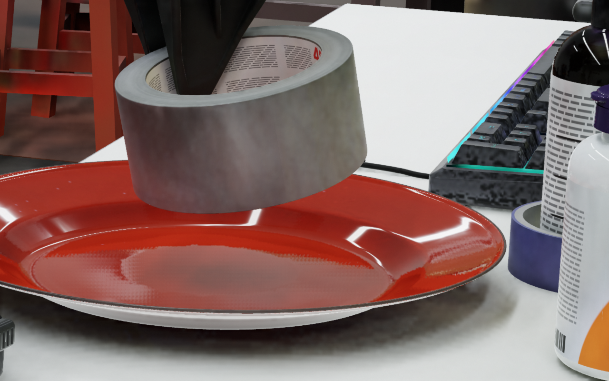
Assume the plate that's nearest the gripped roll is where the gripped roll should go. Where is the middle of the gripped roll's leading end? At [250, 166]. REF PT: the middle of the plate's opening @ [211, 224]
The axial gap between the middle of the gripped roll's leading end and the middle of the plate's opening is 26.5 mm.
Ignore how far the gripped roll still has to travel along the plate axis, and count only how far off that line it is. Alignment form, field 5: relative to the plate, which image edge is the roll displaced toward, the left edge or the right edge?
Right edge
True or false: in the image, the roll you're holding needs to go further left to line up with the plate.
True
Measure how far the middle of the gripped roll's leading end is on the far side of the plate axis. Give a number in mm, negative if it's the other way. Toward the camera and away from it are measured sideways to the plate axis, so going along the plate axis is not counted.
1.0
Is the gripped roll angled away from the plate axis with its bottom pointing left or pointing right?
Right
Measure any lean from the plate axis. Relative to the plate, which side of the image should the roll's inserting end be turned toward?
Left
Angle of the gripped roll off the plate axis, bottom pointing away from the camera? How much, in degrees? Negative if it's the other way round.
8
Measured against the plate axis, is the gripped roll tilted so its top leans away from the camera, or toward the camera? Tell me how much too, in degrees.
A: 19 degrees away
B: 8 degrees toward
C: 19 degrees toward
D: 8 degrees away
B
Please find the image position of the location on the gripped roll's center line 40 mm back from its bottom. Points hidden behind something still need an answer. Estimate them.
[235, 80]
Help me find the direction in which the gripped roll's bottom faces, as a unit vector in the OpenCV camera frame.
[0.15, 0.92, 0.36]
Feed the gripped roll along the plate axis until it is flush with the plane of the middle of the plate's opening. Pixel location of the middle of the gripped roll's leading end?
[247, 225]
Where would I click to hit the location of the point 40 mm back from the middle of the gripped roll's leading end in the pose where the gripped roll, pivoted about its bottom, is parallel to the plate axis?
[253, 76]
